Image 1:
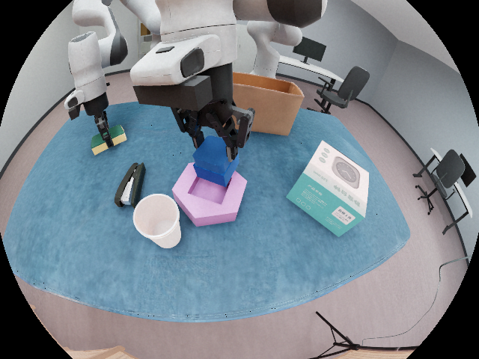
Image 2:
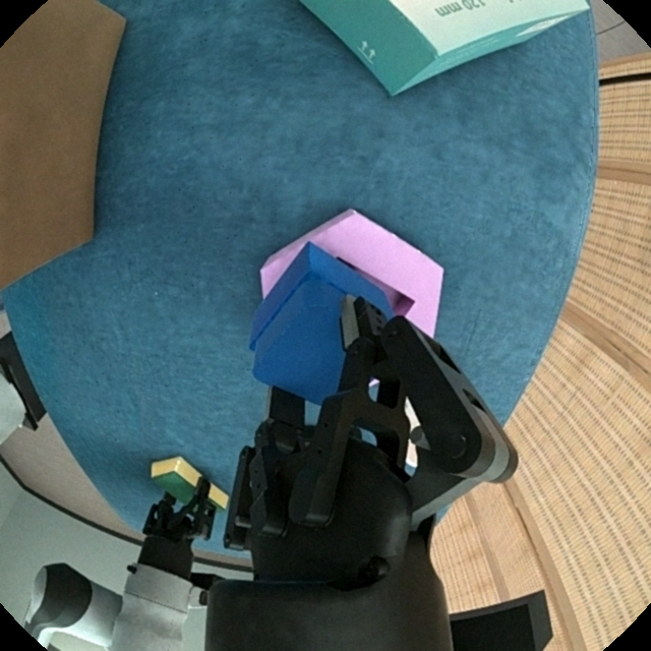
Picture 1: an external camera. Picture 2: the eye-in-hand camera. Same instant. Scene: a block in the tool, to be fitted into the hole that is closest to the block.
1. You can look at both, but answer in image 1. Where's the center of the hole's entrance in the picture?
(210, 185)
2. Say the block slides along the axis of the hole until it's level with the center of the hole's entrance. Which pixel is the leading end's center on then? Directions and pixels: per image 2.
(319, 293)
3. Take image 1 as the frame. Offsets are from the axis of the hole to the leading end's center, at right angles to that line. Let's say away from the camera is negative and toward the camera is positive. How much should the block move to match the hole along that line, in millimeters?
+29.6 mm
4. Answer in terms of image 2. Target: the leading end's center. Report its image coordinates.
(319, 301)
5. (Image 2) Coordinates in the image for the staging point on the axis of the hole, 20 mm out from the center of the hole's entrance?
(356, 329)
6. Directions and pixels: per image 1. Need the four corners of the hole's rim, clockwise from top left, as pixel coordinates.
(201, 168), (232, 177), (221, 204), (187, 193)
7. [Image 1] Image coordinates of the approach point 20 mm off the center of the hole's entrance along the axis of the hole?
(210, 178)
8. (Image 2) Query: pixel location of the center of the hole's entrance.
(353, 317)
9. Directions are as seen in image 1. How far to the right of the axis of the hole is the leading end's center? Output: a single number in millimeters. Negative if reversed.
14.2
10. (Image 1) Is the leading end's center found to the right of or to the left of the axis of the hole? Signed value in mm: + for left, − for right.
-14.2
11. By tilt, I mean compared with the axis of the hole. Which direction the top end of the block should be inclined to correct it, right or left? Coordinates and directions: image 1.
It should be inclined to the right.
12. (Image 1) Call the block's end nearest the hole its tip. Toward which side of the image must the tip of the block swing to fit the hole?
Left
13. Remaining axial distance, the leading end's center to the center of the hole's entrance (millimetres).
15.8 mm
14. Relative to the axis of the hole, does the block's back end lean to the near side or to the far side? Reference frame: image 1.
Near side
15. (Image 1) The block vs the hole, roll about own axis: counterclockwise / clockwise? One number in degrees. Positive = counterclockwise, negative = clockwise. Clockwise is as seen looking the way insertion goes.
-8
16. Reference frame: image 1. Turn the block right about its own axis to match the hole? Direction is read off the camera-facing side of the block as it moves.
Yes
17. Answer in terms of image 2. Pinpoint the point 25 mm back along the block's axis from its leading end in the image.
(321, 324)
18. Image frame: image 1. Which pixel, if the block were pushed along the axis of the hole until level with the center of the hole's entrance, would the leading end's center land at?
(217, 174)
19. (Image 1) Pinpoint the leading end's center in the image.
(218, 169)
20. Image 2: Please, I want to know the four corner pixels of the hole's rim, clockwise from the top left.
(336, 256), (415, 301), (367, 368), (292, 333)
